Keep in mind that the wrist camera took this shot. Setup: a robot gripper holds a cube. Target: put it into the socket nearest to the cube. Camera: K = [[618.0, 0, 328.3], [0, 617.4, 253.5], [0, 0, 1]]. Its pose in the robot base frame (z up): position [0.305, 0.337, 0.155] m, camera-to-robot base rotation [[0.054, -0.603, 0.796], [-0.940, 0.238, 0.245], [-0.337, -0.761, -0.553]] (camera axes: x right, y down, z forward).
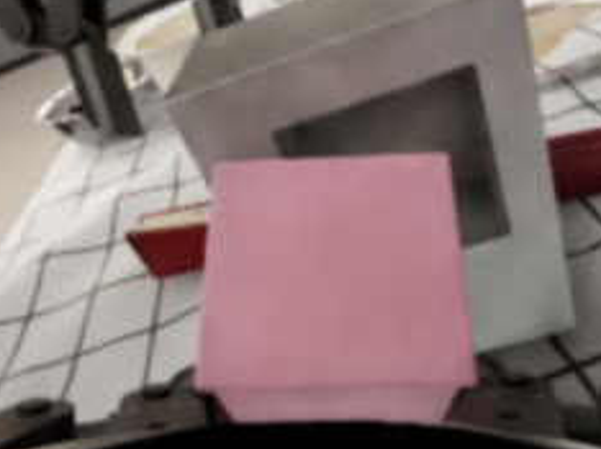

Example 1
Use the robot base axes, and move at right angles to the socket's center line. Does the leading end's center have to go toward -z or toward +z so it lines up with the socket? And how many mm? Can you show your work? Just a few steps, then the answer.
Move to the right ≈ 17.4 mm, along [0.06, -0.98, -0.21]
Move further from the camera ≈ 2.6 mm, along [-0.01, 0.21, -0.98]
z: 17.4 × -0.21 + 2.6 × -0.98 = -6.2 mm
Answer: 6.2 mm -z
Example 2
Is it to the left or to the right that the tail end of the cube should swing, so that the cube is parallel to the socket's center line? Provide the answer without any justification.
Right
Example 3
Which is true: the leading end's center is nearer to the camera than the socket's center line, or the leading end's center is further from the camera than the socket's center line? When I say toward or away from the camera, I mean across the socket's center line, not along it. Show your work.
Leading end at (333, 215), socket at (398, 186)
Gap along the axis ≈ 15.2 mm
Pushed straight in, it lands at (333, 185)
Its miss has a component of 8.4 px nearer to the camera
Scale that way ≈ 3.24 px/mm
Offset = 8.4 / 3.24 = 2.6 mm
Answer: Nearer
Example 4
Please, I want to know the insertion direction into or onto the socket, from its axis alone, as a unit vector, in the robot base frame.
[1.00, 0.07, 0.00]
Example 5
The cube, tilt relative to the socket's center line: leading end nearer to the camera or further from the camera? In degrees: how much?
26 degrees nearer
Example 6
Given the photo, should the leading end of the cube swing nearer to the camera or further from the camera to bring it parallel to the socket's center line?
Further
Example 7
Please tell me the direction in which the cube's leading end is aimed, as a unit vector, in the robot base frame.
[0.90, -0.08, 0.42]
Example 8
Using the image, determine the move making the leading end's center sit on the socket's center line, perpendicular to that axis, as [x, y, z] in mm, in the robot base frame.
[1.1, -16.4, -6.2]
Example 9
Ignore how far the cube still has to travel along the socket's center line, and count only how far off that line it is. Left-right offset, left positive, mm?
17.4 mm
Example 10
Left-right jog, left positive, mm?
-17.4 mm
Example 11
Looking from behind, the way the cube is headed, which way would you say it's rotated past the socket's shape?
Clockwise.
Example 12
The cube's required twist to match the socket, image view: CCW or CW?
CCW
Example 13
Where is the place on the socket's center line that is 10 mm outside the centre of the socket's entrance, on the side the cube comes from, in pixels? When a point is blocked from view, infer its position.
(402, 205)
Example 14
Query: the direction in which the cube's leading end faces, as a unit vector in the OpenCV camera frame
[-0.02, -0.88, 0.47]
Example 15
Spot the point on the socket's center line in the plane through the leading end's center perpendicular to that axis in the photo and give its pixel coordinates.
(404, 216)
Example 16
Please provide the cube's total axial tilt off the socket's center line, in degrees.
26
